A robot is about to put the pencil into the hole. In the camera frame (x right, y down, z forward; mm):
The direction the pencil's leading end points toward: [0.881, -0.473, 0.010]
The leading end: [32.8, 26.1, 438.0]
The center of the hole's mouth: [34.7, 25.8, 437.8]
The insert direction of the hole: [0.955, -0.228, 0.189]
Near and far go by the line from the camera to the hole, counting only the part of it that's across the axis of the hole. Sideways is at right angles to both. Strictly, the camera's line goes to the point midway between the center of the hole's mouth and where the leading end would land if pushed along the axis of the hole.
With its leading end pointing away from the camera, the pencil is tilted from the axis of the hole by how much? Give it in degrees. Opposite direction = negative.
-11
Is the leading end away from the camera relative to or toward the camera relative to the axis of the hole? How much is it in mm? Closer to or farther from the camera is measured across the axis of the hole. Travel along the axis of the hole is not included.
away, 1 mm
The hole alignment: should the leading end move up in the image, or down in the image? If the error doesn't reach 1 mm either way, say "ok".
ok
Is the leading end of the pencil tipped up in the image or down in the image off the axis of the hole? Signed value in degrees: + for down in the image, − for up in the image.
-14
